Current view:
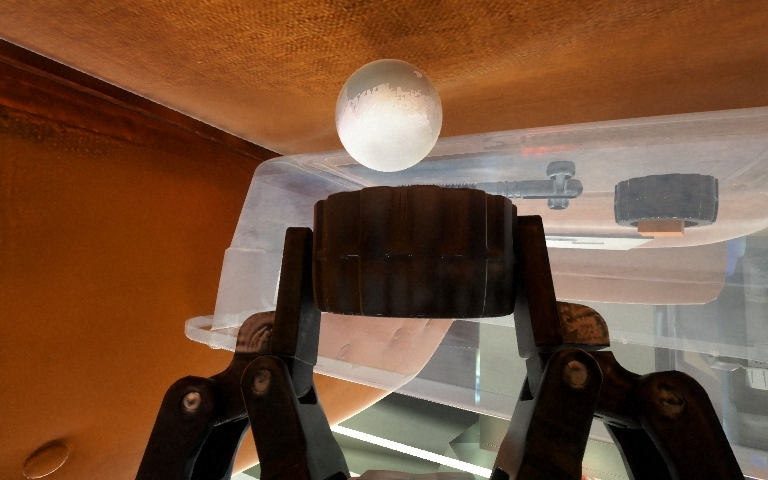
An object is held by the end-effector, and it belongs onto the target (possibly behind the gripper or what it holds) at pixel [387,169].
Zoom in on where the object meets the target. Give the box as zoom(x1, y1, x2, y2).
zoom(180, 90, 520, 430)
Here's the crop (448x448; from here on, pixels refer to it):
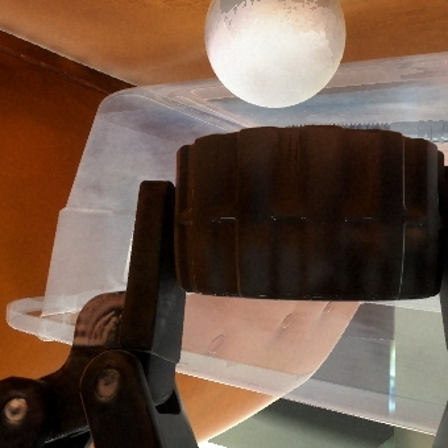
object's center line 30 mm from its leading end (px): [306, 285]
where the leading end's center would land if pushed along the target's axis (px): [308, 94]
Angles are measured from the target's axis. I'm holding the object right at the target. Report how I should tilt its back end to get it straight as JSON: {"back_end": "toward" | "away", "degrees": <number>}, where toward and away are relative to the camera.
{"back_end": "away", "degrees": 2.5}
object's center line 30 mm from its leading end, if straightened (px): [305, 285]
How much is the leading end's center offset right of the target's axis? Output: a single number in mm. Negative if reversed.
9
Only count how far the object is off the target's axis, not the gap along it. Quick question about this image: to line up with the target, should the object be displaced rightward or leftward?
It should be displaced leftward.
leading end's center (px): [307, 157]
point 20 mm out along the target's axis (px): [271, 181]
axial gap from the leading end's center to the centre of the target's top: 15 mm
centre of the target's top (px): [273, 104]
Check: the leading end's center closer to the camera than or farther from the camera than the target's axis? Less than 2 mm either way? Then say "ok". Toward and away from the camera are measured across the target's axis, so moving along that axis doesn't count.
closer
